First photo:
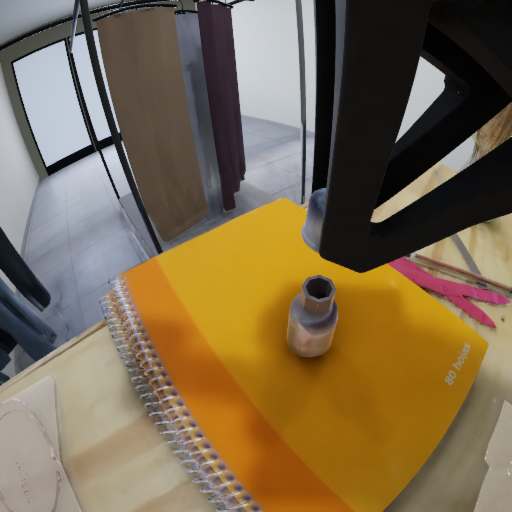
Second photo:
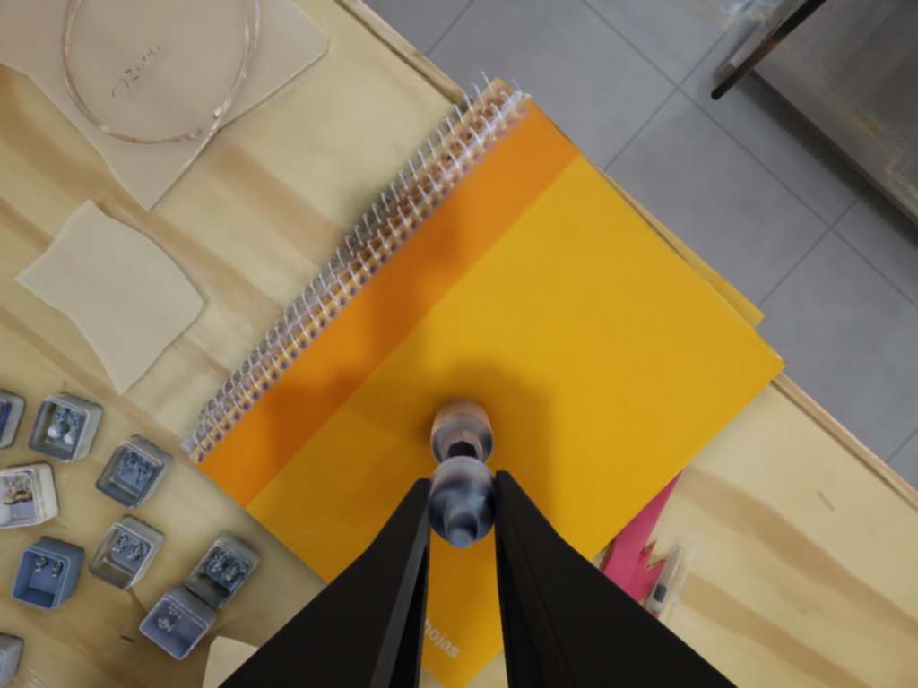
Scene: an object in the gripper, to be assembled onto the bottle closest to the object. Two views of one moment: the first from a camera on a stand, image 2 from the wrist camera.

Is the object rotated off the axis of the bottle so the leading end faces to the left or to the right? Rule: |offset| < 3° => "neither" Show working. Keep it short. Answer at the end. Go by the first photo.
Leading end at [329, 237]
10 mm back along its center line: [336, 209]
If it were straight, that would be at [333, 209]
The difference has a component of 2.9 px to the right
At about 3.63 px/mm, that's 2.9 / 3.63 = 0.8 mm
Its rear end leans asin(0.8 / 10) = 5° that way, so its leading end points to the left
So: left
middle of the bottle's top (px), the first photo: [318, 287]
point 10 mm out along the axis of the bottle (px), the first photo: [322, 269]
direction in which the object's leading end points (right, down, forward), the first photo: [-0.01, 0.70, 0.72]
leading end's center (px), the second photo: [463, 487]
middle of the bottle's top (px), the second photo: [462, 456]
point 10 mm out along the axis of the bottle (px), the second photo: [461, 467]
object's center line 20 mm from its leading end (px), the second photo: [462, 531]
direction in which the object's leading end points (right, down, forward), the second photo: [0.02, -0.13, 0.99]
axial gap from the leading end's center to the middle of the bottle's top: 23.7 mm
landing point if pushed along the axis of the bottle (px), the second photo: [463, 457]
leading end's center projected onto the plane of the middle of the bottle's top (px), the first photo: [320, 287]
